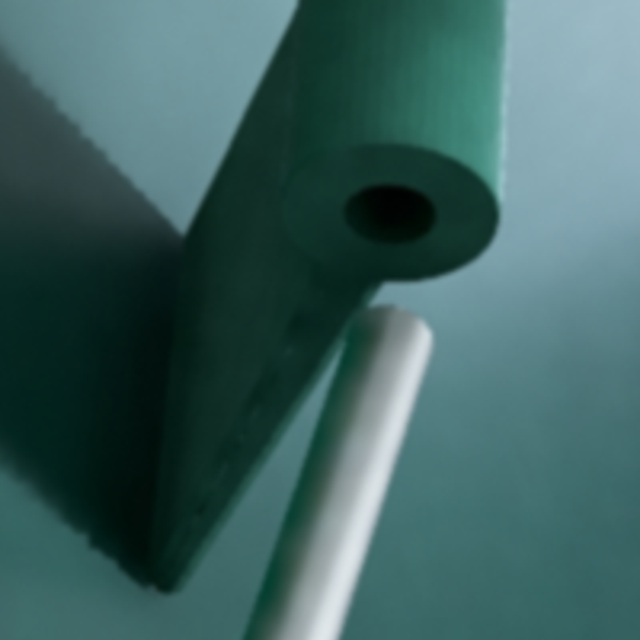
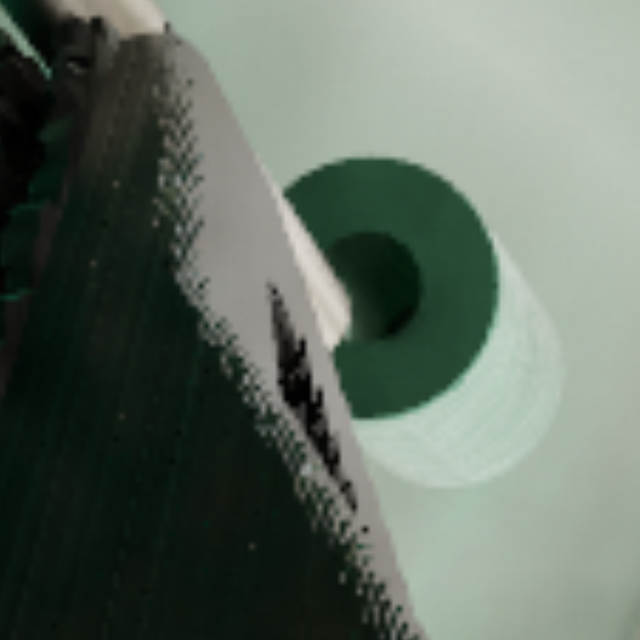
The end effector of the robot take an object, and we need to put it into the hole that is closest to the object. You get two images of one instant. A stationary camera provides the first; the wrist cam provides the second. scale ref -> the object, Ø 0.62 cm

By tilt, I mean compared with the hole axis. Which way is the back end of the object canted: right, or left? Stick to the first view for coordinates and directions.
It's canted left.
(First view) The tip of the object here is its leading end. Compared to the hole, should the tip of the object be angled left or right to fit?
Left.
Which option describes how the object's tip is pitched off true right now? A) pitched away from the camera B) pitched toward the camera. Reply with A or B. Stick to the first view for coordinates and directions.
A
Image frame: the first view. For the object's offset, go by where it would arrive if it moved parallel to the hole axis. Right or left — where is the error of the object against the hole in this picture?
Right
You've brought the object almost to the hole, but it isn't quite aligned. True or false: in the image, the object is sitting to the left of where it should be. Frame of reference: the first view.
False
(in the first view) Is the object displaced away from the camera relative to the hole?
Yes
